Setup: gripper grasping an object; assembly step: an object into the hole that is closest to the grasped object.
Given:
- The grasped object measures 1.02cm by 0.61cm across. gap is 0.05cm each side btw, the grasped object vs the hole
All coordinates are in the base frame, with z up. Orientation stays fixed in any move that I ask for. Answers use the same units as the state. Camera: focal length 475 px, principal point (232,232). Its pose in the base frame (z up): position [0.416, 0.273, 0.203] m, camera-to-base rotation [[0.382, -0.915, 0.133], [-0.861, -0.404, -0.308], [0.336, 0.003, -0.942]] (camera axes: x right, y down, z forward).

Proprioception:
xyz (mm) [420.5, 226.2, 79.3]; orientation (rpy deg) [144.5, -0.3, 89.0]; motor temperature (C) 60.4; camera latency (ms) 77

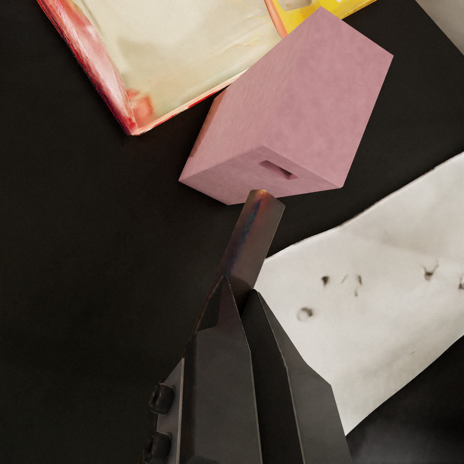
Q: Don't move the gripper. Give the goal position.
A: [420.5, 226.2, 79.3]
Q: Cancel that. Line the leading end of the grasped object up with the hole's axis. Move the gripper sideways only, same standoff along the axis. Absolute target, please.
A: [420.5, 227.6, 82.1]
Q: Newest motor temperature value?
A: 60.4 C
